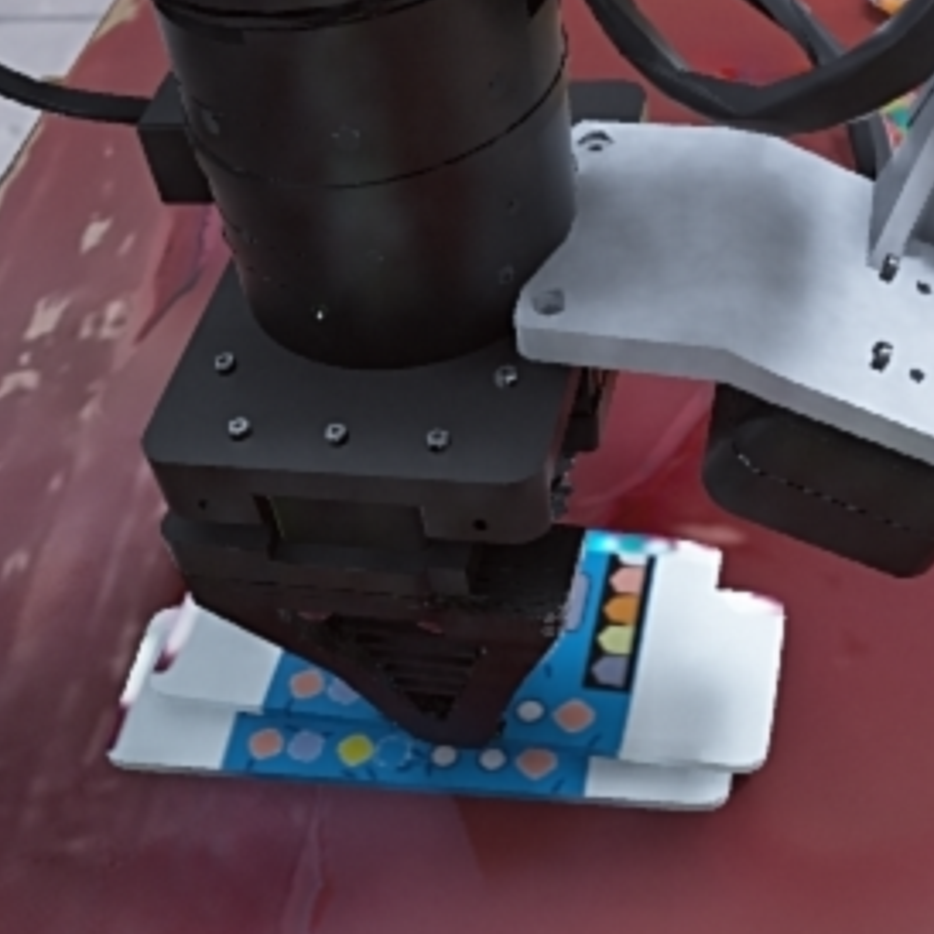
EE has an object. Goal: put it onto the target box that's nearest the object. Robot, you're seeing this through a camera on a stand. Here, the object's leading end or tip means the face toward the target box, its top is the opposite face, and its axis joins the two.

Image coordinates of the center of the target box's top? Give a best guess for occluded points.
x=422, y=669

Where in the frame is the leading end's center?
x=469, y=629

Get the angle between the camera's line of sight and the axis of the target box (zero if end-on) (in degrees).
39°

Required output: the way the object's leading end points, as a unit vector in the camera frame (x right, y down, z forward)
[0.15, 0.58, 0.80]

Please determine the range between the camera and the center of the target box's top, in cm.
32.1 cm

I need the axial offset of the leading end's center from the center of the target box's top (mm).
1.0 mm

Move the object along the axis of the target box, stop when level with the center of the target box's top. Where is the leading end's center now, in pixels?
x=469, y=631

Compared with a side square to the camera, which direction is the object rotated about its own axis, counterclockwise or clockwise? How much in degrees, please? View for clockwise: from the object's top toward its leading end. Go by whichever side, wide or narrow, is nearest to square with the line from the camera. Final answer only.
clockwise, 22°

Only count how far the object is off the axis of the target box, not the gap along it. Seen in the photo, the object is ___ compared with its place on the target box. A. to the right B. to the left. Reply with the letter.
A

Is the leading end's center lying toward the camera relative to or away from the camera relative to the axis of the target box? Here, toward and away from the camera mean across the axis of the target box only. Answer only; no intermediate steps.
away

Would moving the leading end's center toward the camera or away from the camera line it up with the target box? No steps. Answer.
toward

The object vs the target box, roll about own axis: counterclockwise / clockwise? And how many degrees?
clockwise, 4°

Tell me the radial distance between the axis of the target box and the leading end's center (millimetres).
14.3 mm
